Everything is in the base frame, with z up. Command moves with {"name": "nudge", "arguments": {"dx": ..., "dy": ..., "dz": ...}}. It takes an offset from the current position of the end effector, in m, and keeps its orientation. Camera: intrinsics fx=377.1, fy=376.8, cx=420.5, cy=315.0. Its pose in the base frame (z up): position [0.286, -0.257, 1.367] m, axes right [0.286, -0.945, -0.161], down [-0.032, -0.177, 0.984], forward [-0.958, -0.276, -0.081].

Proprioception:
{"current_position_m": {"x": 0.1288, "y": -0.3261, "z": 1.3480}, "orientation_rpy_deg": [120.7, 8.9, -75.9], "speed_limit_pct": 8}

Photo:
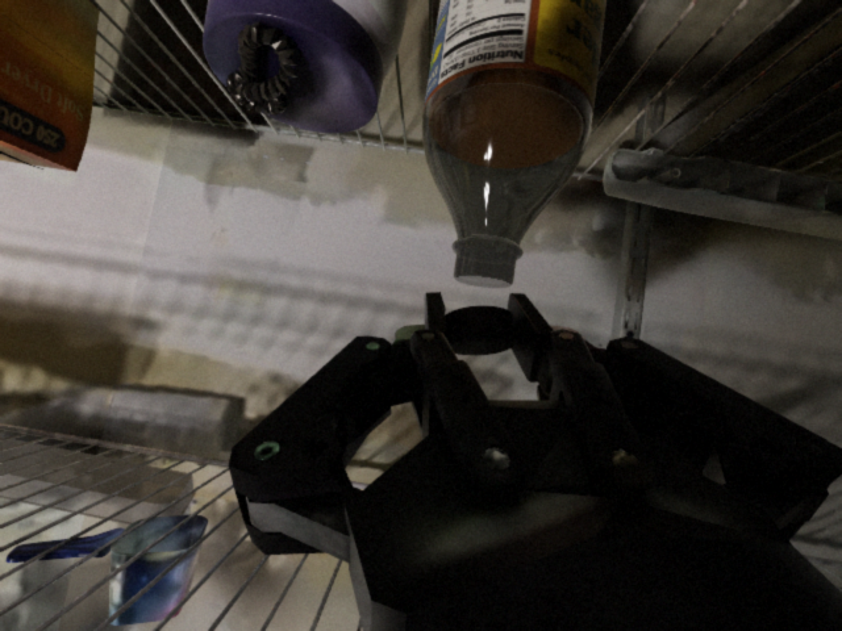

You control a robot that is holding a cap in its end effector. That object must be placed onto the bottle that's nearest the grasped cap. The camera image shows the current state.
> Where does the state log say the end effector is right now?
{"x": 0.1288, "y": -0.3261, "z": 1.3480}
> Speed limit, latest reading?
8%
